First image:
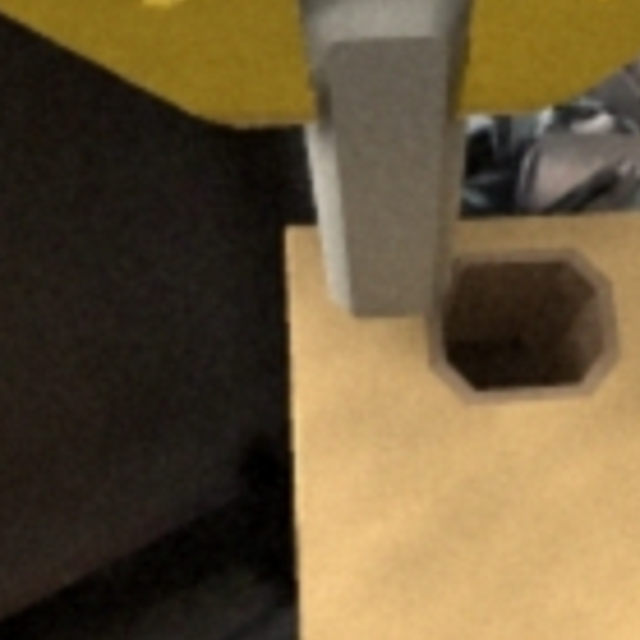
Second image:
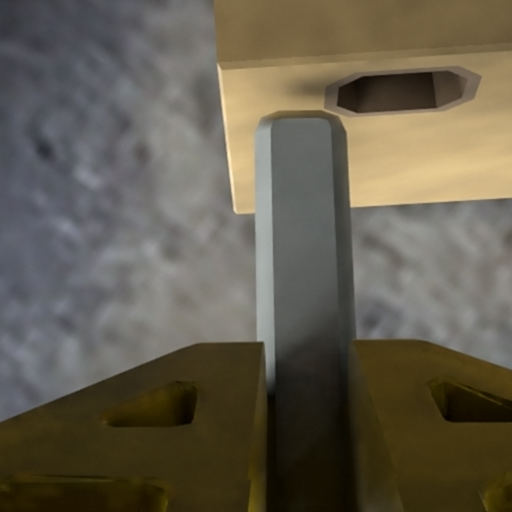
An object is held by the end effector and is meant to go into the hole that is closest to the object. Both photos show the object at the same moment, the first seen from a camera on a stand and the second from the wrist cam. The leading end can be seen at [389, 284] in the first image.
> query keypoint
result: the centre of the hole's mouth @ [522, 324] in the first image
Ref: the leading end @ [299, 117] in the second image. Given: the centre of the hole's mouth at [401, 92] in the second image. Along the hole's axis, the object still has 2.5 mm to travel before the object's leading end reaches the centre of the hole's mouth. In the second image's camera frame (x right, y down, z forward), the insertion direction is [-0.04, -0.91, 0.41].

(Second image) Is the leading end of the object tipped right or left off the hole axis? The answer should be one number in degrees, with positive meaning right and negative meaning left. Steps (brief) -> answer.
Leading end at [299, 117]
20 mm back along its center line: [307, 367]
If it were straight, that would be at [321, 371]
The difference has a component of 12.9 px left
At about 13.71 px/mm, that's 12.9 / 13.71 = 0.9 mm
Its tail end leans asin(0.9 / 20) = 3° that way, so its leading end points right
Answer: 3

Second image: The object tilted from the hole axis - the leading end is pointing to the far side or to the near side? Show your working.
If it were straight, the object would be seen about 69° from end-on
It's seen about 66° from end-on
Its tail end leans 69 - 66 = 3° to the near side, so its leading end points to the far side
Answer: Far side

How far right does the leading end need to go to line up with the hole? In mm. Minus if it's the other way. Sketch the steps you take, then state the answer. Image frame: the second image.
Leading end at [299, 117], hole at [401, 92]
Gap along the axis ≈ 2.5 mm
Pushed straight in, it lands at [297, 88]
Its miss has a component of 103.1 px left
Scale that way ≈ 12.45 px/mm
Offset = 103.1 / 12.45 = 8.3 mm
Answer: 8.3

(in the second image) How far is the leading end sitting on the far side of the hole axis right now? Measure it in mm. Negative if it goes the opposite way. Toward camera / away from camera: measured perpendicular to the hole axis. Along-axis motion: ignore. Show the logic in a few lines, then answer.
The second image: leading end at [299, 117], hole at [401, 92]
The first image: leading end at [389, 284], hole at [522, 324]
Let g be the gap along the axis, d the offset away from the second image's camera, and s the offset to the right in the second image
s ≈ -8.3 mm
In the second image it looks 1.1 mm out along the axis: 0.93 g + 0.36 d + 0.01 s = 1.1
In the first image it looks -2.0 mm out along the axis: 0.29 g - 0.74 d + 0.61 s = -2.0
Solving: g = 2.5 mm, d = -3.2 mm
Answer: -3.2
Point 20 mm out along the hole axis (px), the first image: [581, 221]
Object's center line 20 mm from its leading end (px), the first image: [386, 140]
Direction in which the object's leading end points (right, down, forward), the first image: [-0.10, 0.41, 0.91]
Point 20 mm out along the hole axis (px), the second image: [430, 338]
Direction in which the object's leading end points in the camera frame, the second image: [0.02, -0.88, 0.47]
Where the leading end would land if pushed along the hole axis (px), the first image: [387, 295]
